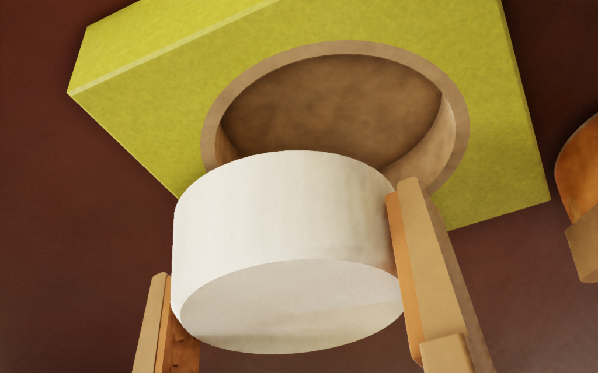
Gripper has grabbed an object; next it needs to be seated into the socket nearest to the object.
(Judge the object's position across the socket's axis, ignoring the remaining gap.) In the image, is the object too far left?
Yes
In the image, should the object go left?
No
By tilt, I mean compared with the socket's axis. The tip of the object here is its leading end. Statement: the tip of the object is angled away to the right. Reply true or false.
false
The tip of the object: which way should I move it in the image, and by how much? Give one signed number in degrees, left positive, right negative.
-1.9°
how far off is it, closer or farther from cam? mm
farther, 14 mm
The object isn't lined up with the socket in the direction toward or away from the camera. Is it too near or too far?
Too far
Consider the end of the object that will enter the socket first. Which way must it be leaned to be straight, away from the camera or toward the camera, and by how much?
Away from the camera, 5.3°
